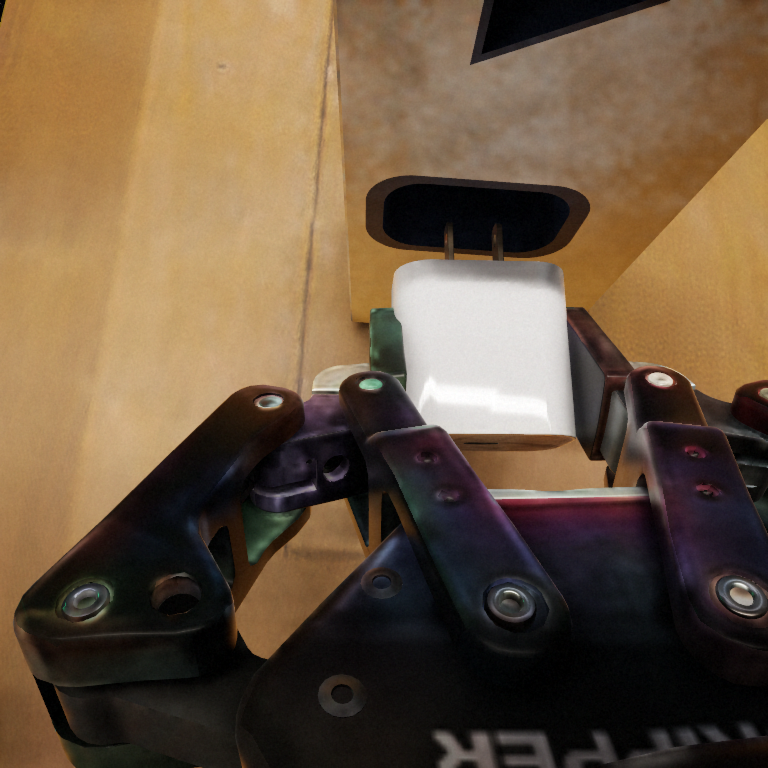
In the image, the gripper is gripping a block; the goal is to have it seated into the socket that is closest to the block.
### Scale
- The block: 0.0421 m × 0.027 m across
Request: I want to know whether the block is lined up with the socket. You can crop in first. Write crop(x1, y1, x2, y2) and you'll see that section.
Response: crop(280, 160, 690, 570)
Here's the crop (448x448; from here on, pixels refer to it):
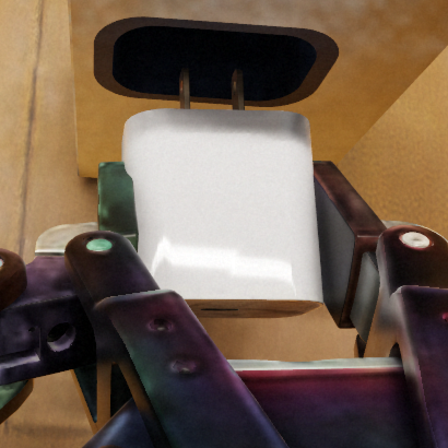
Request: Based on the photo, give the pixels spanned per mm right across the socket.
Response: 4.2
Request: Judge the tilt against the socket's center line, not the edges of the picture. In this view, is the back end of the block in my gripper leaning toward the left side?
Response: No
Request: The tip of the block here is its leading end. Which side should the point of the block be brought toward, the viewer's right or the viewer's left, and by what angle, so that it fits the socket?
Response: The viewer's right, 4°
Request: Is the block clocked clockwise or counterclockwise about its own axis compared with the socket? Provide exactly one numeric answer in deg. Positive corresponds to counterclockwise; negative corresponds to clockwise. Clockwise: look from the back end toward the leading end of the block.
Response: -1
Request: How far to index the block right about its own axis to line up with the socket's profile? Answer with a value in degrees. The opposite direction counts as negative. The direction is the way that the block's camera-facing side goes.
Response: -1
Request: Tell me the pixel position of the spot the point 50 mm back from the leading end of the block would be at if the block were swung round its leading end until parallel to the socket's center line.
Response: (203, 275)
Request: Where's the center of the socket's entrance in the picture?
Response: (210, 66)
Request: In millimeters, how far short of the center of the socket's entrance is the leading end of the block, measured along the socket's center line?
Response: 1 mm
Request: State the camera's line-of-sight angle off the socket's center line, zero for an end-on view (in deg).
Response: 61°
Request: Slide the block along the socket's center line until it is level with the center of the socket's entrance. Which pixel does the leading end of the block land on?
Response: (210, 67)
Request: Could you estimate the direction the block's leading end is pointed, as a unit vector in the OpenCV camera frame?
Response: [0.00, -0.97, 0.24]
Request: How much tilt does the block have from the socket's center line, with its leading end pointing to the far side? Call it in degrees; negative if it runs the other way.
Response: -1
